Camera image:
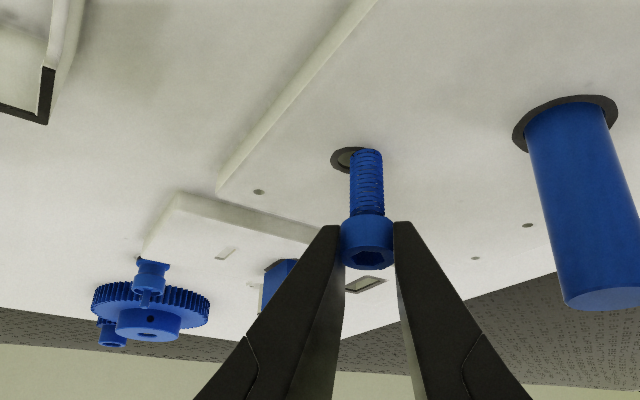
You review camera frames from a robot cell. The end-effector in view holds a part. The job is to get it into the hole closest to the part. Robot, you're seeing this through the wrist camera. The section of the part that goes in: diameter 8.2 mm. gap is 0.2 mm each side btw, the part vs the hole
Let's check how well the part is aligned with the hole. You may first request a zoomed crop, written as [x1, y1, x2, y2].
[270, 90, 470, 290]
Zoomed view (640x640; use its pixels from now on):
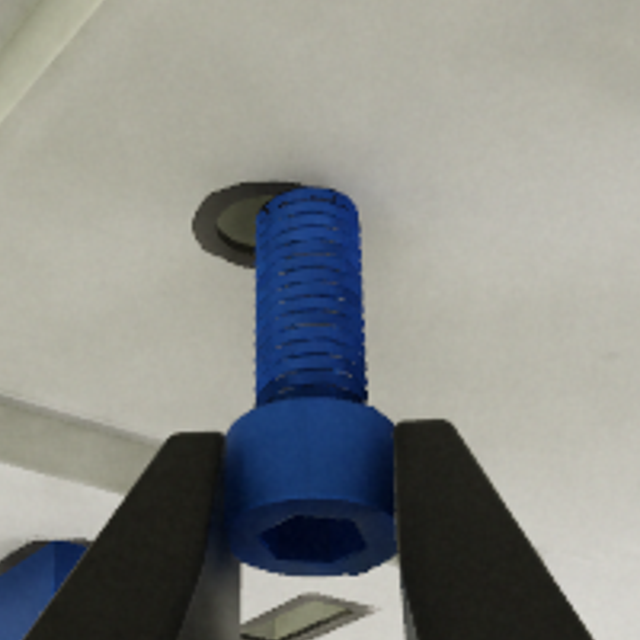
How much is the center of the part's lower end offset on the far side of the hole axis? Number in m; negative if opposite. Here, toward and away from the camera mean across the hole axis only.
-0.0020
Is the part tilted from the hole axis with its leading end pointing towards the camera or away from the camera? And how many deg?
4° away
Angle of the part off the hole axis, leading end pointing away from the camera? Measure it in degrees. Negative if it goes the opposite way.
+4
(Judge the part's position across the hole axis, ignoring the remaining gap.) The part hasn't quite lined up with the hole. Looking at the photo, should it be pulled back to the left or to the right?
It should be pulled back to the left.
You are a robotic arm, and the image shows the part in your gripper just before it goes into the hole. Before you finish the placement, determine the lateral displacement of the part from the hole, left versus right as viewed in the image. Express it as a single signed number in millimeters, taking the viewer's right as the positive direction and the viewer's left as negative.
+3.0 mm
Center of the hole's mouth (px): (270, 227)
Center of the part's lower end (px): (307, 219)
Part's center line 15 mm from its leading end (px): (310, 379)
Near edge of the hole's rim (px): (268, 195)
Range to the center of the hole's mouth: 12.1 cm
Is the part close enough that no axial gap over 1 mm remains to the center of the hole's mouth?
Yes
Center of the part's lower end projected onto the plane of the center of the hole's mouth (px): (307, 212)
